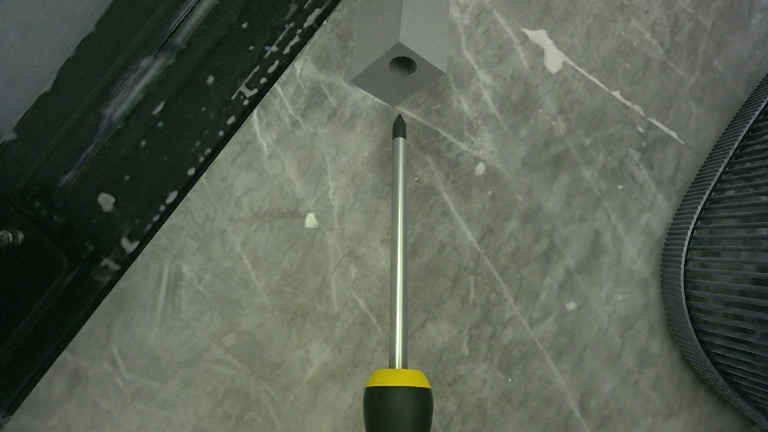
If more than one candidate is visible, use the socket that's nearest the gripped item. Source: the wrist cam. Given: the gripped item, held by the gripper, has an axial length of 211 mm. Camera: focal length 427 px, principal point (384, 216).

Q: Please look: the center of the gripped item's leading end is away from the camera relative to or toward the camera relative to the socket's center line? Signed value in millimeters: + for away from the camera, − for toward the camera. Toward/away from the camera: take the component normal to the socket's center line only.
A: 7
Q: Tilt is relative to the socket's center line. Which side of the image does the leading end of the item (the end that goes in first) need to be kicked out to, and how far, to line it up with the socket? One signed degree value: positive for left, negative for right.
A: -4.1°
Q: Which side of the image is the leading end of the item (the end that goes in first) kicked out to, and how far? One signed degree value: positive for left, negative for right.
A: 4.1°
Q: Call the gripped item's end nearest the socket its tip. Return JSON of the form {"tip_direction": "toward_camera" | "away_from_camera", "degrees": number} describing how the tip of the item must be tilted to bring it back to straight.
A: {"tip_direction": "toward_camera", "degrees": 5.0}
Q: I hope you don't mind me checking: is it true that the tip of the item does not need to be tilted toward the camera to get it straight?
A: No
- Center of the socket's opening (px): (402, 66)
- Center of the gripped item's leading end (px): (399, 114)
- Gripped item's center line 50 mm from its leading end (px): (399, 222)
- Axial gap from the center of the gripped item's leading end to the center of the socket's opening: 19 mm
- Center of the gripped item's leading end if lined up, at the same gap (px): (399, 104)
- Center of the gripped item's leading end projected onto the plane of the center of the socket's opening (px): (403, 77)
